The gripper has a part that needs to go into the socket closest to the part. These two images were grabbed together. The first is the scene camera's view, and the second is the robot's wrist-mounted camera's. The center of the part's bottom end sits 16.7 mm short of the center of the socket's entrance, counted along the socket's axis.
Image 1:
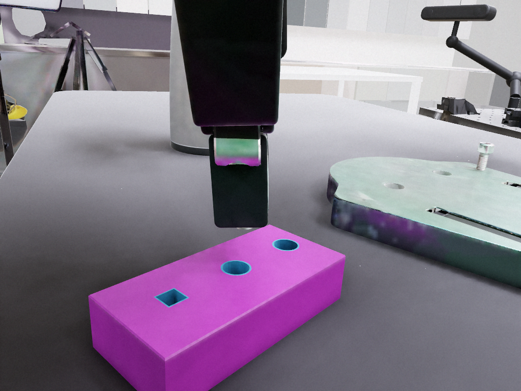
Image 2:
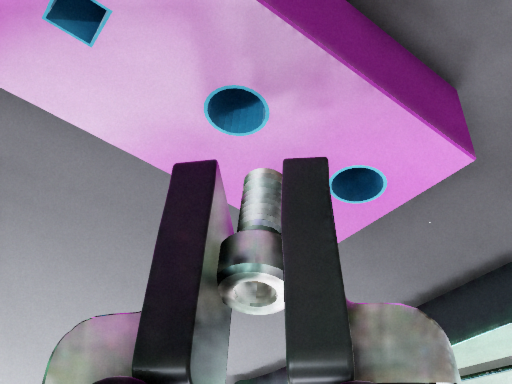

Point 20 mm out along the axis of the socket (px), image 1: (237, 224)
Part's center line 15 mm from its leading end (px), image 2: (259, 249)
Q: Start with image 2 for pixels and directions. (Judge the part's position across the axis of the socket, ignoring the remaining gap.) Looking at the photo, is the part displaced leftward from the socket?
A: No
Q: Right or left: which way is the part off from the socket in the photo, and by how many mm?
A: Right, 7.0 mm
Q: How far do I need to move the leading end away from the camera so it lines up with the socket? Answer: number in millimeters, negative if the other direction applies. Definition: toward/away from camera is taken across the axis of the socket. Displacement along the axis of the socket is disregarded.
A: -1.7
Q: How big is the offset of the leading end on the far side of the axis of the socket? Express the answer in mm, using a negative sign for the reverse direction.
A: 1.7
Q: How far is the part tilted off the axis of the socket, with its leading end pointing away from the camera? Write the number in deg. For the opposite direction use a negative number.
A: 4
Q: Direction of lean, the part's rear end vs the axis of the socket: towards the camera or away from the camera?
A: Towards
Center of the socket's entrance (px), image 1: (236, 267)
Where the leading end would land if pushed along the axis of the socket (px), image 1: (243, 260)
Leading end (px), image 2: (265, 184)
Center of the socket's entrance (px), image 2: (236, 111)
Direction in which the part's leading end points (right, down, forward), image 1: [0.03, 0.94, 0.33]
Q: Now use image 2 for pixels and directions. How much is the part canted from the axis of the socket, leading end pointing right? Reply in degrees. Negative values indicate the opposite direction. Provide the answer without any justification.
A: 1
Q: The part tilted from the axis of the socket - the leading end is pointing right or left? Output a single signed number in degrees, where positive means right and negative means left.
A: 1
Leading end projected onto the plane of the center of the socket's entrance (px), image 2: (270, 122)
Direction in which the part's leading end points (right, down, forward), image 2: [0.08, -0.71, 0.70]
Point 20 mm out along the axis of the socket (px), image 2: (225, 187)
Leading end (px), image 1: (245, 226)
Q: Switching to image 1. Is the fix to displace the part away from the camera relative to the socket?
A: No
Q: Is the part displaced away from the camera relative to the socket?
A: Yes
